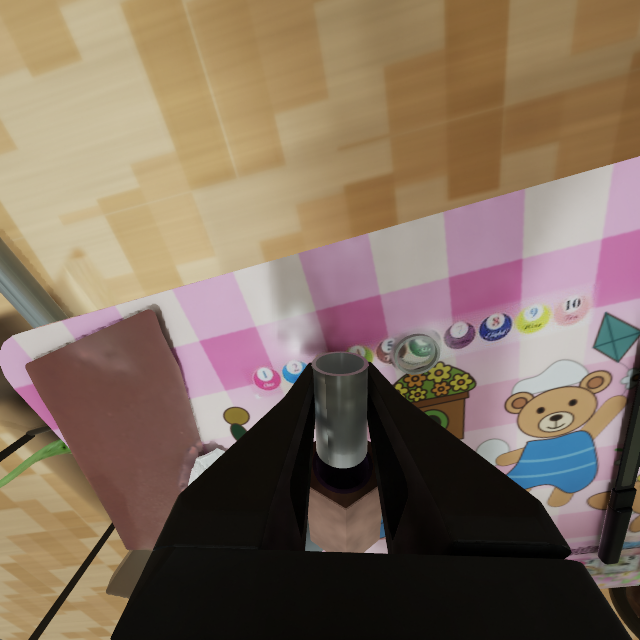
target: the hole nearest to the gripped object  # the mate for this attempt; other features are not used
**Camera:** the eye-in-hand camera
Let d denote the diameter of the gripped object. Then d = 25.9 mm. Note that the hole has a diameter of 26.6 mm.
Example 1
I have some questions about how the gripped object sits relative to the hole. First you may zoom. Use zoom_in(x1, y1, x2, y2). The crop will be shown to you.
zoom_in(230, 320, 440, 530)
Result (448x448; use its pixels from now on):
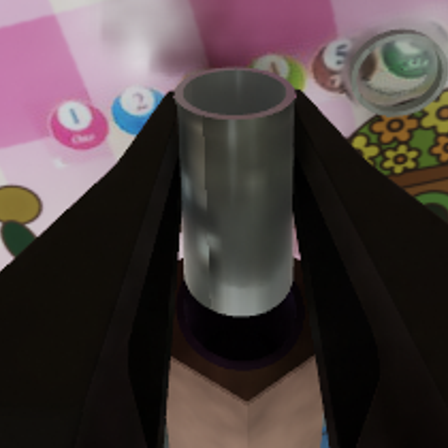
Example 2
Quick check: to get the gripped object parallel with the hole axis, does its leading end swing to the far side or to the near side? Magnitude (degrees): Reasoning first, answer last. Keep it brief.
Leading end at [238, 269]
30 mm back along its center line: [235, 159]
If it were straight, that would be at [235, 170]
The difference has a component of 11.9 px to the far side
At about 3.09 px/mm, that's 11.9 / 3.09 = 3.9 mm
Its tail end leans asin(3.9 / 30) = 7° that way, so its leading end points to the near side
Final answer: Far side, 7°
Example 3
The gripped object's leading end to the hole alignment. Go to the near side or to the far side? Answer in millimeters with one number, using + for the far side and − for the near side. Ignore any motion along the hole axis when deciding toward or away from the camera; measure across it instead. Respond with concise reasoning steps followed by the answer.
Leading end at [238, 269], hole at [239, 302]
Gap along the axis ≈ 6.9 mm
Pushed straight in, it lands at [238, 289]
Its miss has a component of 13.2 px to the far side
Scale that way ≈ 3.82 px/mm
Offset = 13.2 / 3.82 = 3.5 mm
Final answer: -3.5
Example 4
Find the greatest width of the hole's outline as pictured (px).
113 px
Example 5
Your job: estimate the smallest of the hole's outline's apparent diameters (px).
104 px
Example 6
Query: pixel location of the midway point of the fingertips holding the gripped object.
[234, 109]
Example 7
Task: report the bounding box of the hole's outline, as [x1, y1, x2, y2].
[184, 255, 295, 361]
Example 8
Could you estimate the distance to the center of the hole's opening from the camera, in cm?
14.0 cm
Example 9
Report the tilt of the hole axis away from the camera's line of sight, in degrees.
36°
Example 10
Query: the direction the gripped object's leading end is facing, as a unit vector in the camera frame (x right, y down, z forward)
[0.04, 0.97, 0.26]
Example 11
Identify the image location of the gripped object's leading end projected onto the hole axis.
[238, 282]
